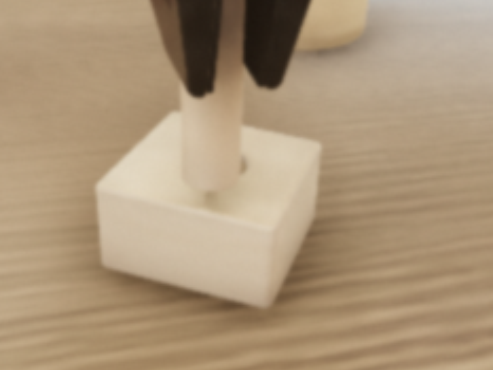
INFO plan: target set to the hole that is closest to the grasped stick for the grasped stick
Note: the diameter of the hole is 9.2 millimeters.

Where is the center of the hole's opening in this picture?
[219, 162]
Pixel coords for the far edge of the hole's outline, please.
[219, 147]
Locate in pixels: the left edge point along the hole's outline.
[190, 161]
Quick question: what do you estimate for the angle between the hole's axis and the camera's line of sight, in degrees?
59
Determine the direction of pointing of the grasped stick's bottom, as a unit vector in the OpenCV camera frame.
[-0.08, 0.84, 0.53]
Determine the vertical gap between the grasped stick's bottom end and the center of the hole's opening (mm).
3
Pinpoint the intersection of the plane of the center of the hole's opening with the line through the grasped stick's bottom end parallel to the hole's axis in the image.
[210, 195]
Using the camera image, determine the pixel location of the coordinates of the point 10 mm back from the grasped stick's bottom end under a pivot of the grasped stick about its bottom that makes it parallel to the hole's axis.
[211, 121]
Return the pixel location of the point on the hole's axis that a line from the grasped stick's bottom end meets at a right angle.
[219, 145]
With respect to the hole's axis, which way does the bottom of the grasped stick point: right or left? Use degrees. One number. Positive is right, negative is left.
0
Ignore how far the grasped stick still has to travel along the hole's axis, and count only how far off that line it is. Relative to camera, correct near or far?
Far
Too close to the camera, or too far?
Too close.
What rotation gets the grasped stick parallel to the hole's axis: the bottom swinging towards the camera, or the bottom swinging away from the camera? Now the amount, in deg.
3° away
